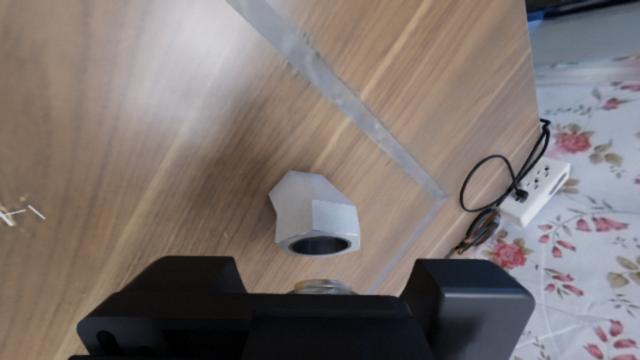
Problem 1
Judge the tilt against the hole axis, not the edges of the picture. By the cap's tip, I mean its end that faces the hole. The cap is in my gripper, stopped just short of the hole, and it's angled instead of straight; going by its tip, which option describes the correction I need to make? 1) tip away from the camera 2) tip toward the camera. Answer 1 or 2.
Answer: 2
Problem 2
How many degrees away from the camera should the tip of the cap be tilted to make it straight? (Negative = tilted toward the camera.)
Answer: -4.9°
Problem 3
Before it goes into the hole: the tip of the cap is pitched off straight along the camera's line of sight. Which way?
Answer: Away from the lens
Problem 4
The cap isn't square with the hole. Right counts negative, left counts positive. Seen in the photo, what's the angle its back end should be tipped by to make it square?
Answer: -4.2°
